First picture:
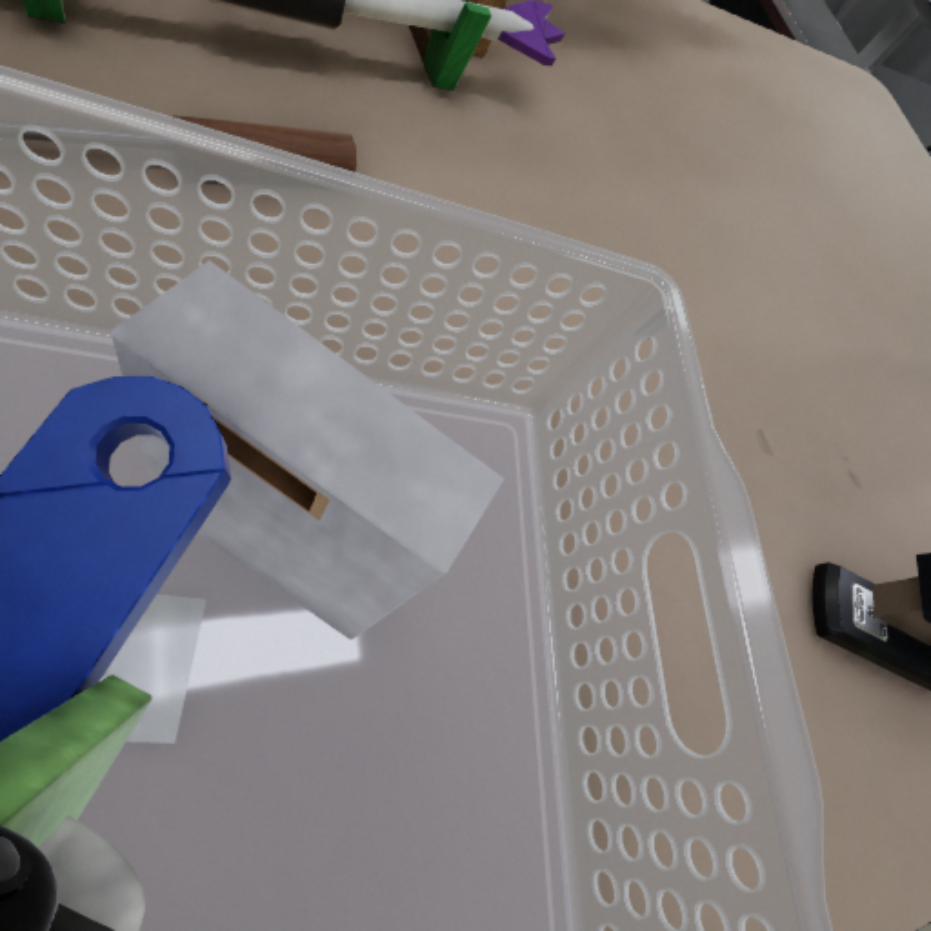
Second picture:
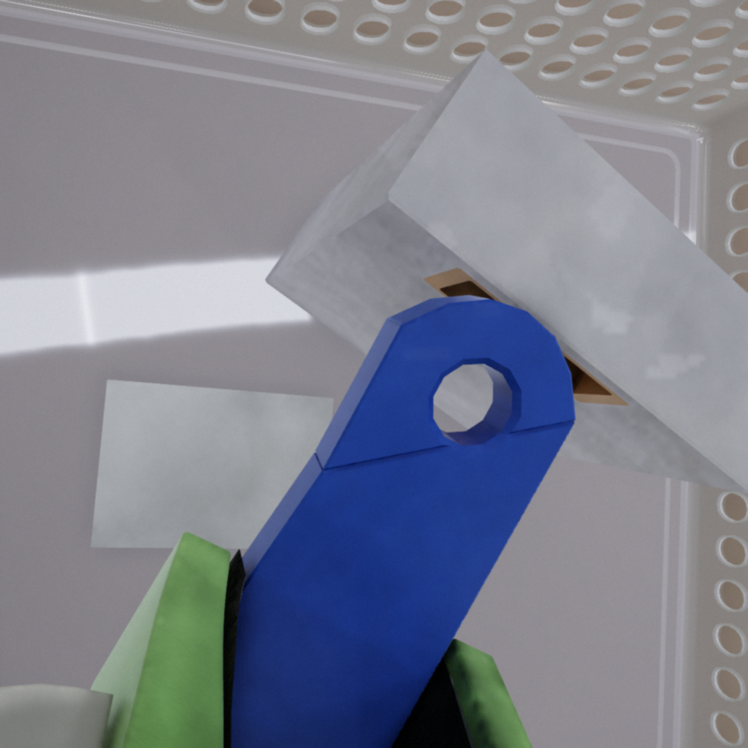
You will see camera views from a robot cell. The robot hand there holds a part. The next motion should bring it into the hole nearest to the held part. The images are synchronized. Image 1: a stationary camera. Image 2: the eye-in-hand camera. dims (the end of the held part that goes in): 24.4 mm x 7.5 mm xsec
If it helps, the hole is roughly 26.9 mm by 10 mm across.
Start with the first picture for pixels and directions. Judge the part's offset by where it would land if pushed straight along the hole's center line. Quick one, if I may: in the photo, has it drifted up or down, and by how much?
Up, 14.1 mm
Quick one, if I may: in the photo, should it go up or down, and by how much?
Down, 14.1 mm
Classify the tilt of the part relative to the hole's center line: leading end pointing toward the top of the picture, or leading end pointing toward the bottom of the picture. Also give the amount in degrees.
9 degrees up
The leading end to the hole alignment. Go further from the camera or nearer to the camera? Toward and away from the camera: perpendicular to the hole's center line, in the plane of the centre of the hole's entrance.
Further
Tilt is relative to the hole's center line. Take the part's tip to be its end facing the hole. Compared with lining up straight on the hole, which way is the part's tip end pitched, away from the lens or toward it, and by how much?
Toward the lens, 10°
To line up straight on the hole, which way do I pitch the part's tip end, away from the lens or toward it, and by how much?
Away from the lens, 10°
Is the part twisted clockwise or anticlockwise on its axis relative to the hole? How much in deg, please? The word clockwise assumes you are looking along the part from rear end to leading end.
1 degree anticlockwise
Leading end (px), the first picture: (188,396)
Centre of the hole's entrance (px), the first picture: (252,459)
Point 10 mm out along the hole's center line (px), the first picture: (213,499)
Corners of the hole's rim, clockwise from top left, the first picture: (189,401), (316,493), (309,511), (191,427)
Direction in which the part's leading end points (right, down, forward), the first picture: [0.46, -0.82, 0.34]
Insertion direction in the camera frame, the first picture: [0.47, -0.70, 0.53]
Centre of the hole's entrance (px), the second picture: (525,341)
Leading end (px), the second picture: (517,310)
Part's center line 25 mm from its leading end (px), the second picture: (406,494)
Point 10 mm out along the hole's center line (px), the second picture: (489,400)
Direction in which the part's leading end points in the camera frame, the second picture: [0.51, -0.86, -0.05]
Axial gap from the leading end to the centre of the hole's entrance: 0.34 cm
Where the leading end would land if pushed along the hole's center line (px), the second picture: (531,287)
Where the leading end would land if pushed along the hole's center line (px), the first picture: (204,382)
